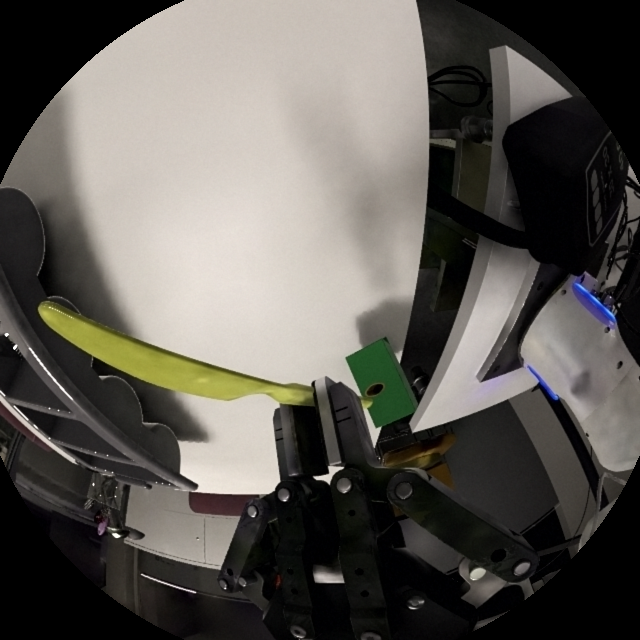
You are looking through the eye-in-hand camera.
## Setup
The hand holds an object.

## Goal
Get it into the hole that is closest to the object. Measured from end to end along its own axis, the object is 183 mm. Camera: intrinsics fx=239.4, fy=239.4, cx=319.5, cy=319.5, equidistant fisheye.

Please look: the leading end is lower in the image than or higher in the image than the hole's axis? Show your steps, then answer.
Leading end at (366, 403), hole at (374, 389)
Gap along the axis ≈ 29.5 mm
Pushed straight in, it lands at (374, 399)
Its miss has a component of 10.1 px toward the bottom of the picture
Scale that way ≈ 1.13 px/mm
Offset = 10.1 / 1.13 = 8.9 mm
=> Lower

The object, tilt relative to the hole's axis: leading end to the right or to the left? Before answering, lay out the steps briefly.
Leading end at (366, 403)
50 mm back along its center line: (340, 400)
If it were straight, that would be at (345, 414)
The difference has a component of 5.1 px to the left
At about 1.68 px/mm, that's 5.1 / 1.68 = 3.0 mm
Its rear end leans asin(3.0 / 50) = 3° that way, so its leading end points to the right
=> Right

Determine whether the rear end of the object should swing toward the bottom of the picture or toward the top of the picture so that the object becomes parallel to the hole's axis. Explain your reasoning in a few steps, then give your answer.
Leading end at (366, 403)
50 mm back along its center line: (340, 400)
If it were straight, that would be at (345, 414)
The difference has a component of 12.9 px toward the top of the picture
At about 1.74 px/mm, that's 12.9 / 1.74 = 7.4 mm
Its rear end leans asin(7.4 / 50) = 9° that way, so its leading end points toward the bottom of the picture
=> Down
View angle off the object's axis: 17°
